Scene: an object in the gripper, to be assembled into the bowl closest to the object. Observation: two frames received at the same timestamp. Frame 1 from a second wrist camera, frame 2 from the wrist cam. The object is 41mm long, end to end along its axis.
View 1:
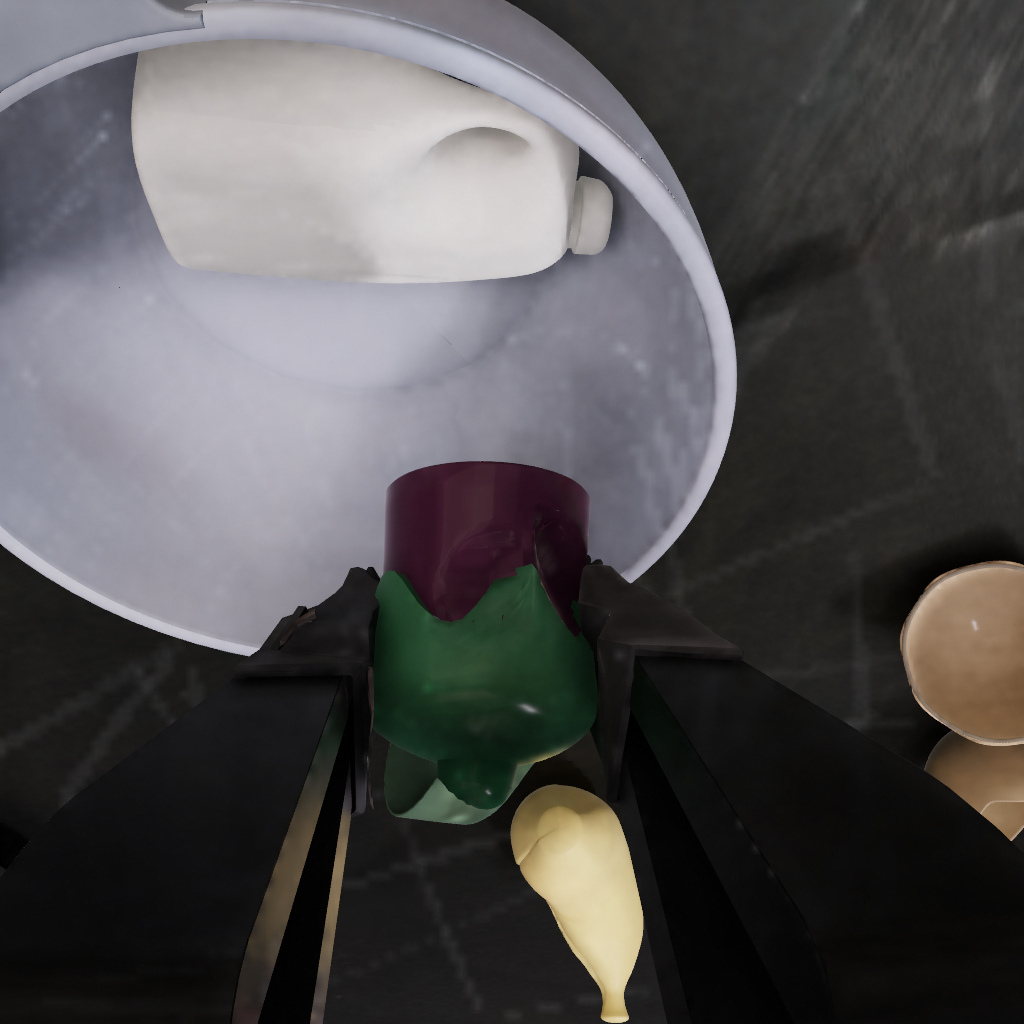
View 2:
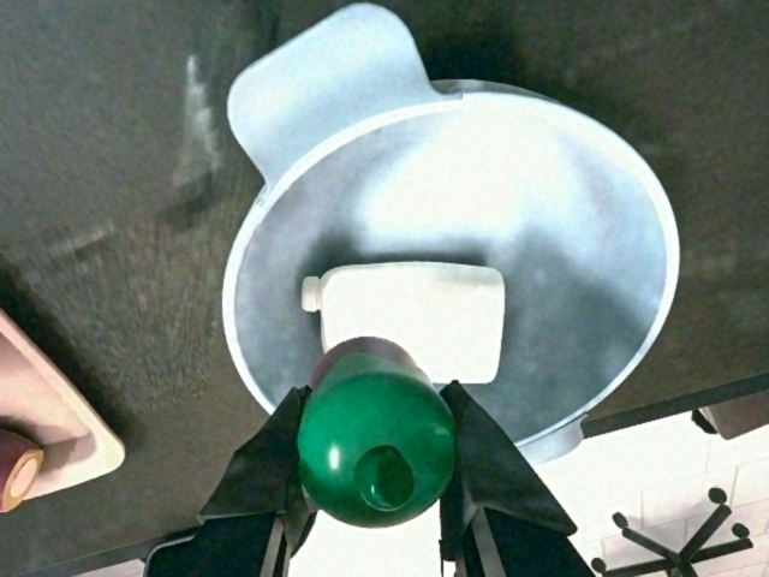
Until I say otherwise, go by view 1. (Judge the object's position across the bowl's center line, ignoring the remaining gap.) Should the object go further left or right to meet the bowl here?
left
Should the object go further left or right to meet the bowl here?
left
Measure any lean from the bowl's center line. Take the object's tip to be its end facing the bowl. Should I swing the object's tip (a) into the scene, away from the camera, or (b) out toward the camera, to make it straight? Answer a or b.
a
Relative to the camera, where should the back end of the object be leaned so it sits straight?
Toward the camera
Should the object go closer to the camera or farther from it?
Farther
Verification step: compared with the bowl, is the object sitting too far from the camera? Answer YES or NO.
NO
